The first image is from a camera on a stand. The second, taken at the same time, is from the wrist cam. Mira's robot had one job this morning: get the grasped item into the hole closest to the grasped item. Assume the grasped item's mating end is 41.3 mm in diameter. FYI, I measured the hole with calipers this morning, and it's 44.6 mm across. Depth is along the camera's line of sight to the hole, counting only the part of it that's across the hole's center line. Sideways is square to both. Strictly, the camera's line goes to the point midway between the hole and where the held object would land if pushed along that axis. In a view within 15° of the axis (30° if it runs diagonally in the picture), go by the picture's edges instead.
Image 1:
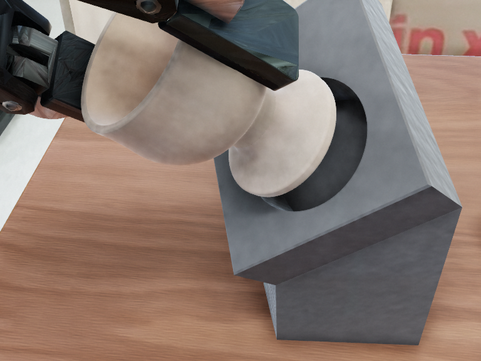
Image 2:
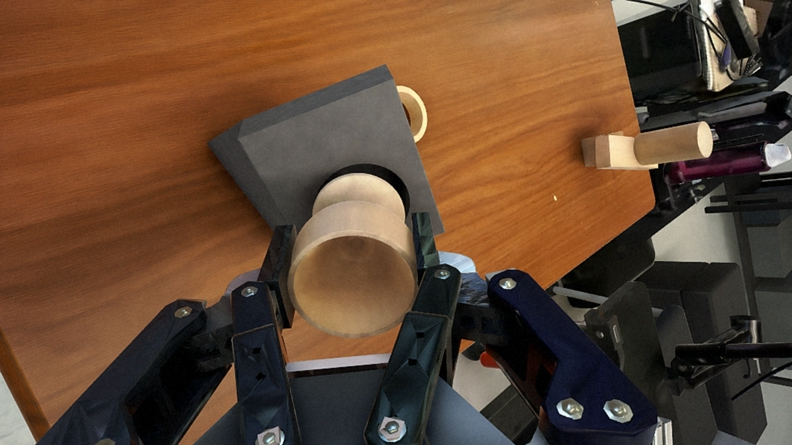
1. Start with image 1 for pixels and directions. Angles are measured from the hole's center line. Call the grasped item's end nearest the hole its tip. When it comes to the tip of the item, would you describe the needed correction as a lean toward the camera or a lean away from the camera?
Away
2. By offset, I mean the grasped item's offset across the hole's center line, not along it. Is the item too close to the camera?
No.
